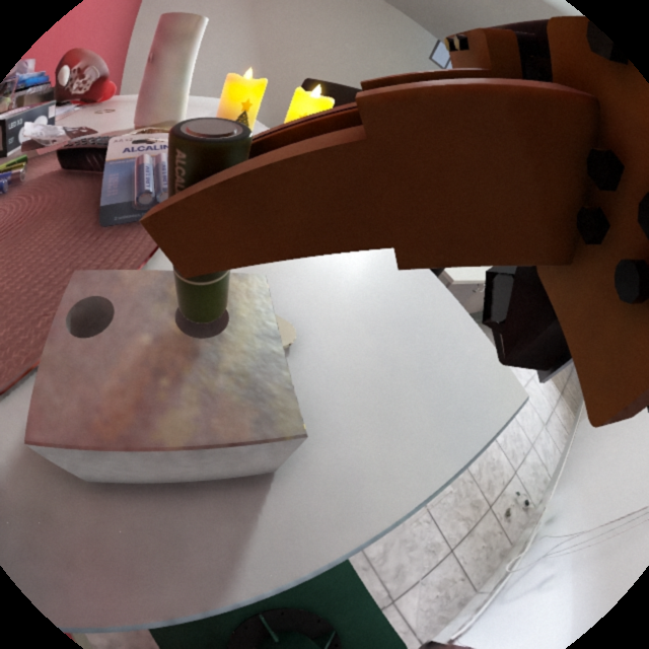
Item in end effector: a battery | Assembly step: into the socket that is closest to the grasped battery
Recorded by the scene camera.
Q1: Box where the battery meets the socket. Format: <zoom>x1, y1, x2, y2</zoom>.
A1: <zoom>80, 130, 340, 390</zoom>
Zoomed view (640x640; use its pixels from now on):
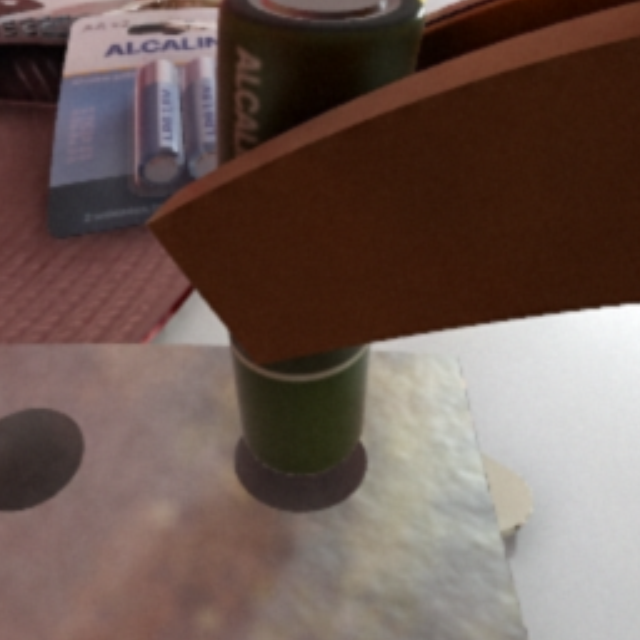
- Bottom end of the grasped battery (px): (303, 432)
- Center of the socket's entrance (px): (300, 458)
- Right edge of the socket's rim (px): (367, 460)
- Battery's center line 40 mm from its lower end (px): (310, 118)
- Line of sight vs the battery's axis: 35.7°
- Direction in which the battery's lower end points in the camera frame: [-0.33, 0.53, 0.78]
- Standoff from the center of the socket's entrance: 3.7 mm
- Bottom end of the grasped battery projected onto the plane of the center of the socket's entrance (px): (302, 454)

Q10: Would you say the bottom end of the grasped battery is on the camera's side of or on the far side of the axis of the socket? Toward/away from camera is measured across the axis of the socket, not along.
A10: Far side

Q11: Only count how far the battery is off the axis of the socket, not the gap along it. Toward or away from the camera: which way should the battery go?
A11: Toward the camera

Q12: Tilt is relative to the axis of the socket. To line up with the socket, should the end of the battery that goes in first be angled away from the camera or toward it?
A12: toward
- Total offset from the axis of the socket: 0.7 mm
